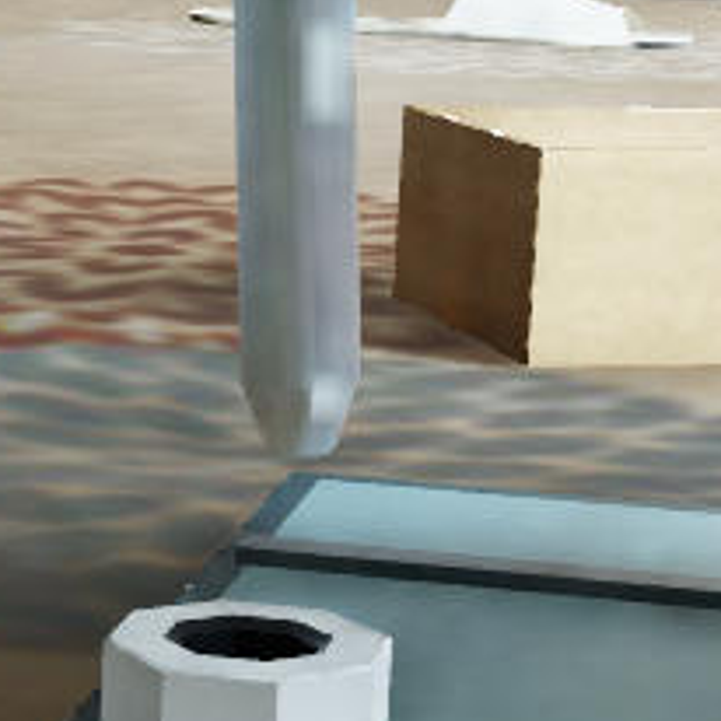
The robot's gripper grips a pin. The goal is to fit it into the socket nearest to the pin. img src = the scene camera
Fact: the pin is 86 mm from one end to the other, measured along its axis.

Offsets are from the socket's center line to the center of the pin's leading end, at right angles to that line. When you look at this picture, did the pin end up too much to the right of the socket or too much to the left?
right
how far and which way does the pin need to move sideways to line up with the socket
3.5 mm left
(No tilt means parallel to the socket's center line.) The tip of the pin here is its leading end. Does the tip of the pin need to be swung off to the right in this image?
No.
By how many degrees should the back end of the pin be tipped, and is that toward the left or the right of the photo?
4°, toward the right.
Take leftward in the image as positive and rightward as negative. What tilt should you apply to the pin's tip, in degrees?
4°
